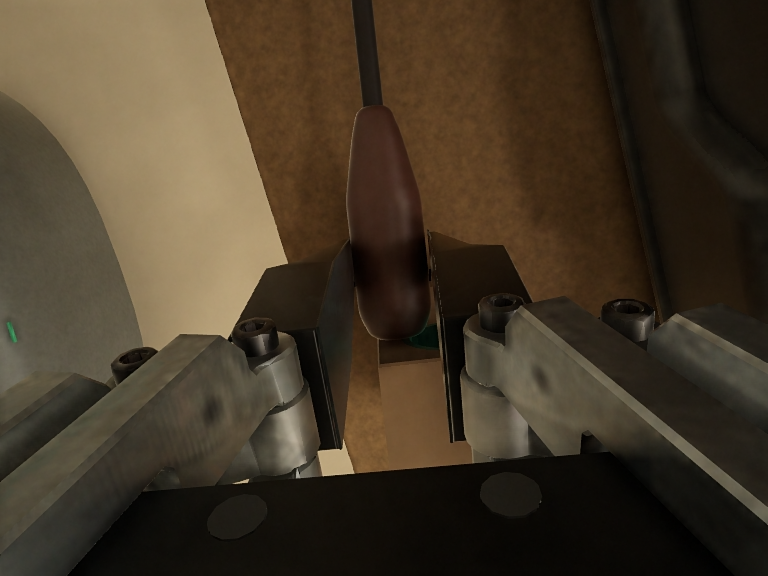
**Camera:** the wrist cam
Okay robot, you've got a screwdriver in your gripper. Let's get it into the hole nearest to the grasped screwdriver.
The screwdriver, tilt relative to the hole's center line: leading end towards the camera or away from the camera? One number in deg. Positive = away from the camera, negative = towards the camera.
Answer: -2.9
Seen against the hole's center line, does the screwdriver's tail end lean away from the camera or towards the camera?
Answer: away
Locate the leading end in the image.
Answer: (398, 335)
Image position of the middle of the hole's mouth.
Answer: (456, 333)
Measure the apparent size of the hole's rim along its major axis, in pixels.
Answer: 96 px
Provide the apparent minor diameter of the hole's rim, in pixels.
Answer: 25 px
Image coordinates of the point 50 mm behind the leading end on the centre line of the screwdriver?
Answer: (374, 116)
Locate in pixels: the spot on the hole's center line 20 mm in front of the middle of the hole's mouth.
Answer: (449, 247)
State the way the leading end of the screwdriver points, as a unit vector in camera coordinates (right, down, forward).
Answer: [0.11, 0.99, 0.12]
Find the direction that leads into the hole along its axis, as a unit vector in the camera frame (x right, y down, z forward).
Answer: [0.11, 0.98, 0.17]
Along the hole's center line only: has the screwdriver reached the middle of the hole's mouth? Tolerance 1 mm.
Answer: yes
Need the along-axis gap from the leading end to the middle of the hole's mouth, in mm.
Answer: 0.5 mm
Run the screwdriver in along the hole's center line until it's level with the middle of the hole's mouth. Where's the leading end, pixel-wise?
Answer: (398, 337)
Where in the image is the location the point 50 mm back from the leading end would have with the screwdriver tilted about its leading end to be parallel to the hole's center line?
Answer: (374, 114)
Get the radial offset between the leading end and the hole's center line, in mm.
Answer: 13.5 mm
